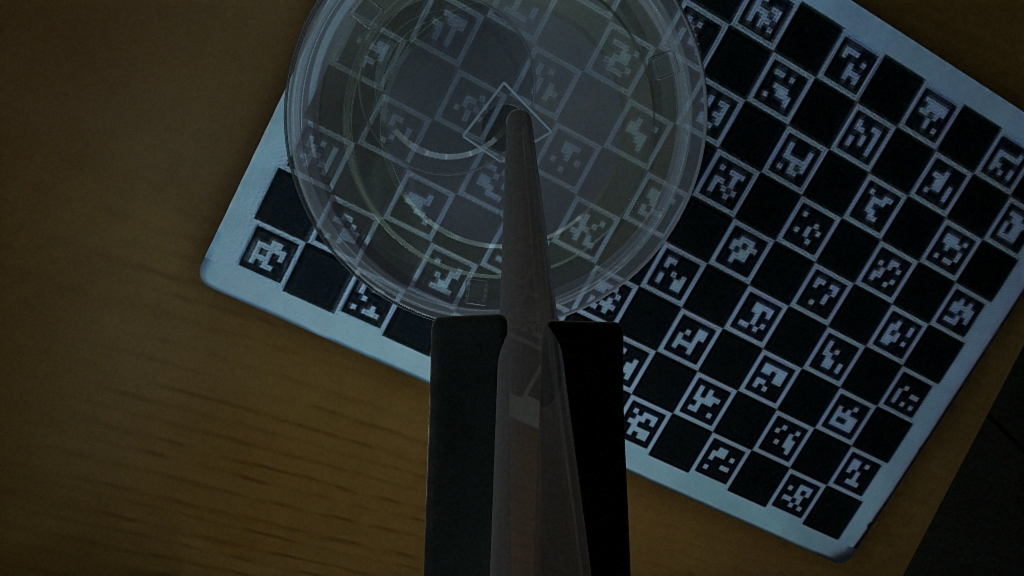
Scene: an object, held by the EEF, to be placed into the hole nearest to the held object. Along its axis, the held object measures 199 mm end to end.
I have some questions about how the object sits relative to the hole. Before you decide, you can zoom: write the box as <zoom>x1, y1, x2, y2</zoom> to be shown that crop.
<zoom>460, 60, 590, 190</zoom>
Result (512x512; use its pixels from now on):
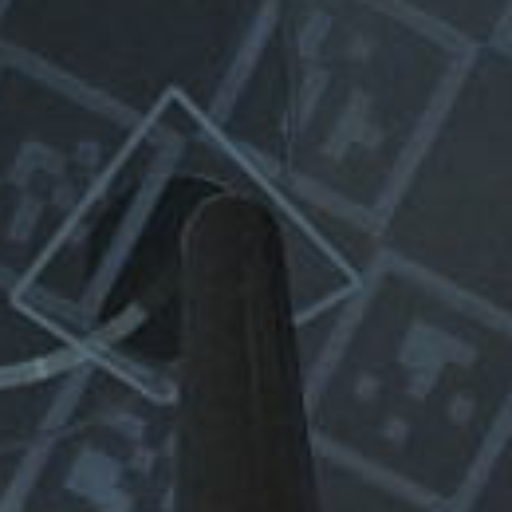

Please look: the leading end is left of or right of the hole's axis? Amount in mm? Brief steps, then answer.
Leading end at [233, 243], hole at [195, 250]
Gap along the axis ≈ 2.3 mm
Pushed straight in, it lands at [227, 238]
Its miss has a component of 31.3 px right
Scale that way ≈ 16.58 px/mm
Offset = 31.3 / 16.58 = 1.9 mm
Answer: Right, 1.9 mm

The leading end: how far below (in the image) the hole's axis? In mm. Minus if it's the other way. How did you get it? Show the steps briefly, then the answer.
Leading end at [233, 243], hole at [195, 250]
Gap along the axis ≈ 2.3 mm
Pushed straight in, it lands at [227, 238]
Its miss has a component of 11.4 px up in the image
Scale that way ≈ 16.87 px/mm
Offset = 11.4 / 16.87 = 0.7 mm
Answer: -0.7

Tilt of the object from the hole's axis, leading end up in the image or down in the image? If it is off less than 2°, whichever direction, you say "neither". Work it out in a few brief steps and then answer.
Leading end at [233, 243]
50 mm back along its center line: [240, 400]
If it were straight, that would be at [400, 380]
The difference has a component of 18.8 px down in the image
At about 21.33 px/mm, that's 18.8 / 21.33 = 0.9 mm
Its tail end leans asin(0.9 / 50) = 1° that way, so its leading end points up in the image
Answer: neither

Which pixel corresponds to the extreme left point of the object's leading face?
[181, 243]

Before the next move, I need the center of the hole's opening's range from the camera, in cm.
23.1 cm

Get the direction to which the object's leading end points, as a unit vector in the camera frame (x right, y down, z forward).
[0.00, -0.31, 0.95]
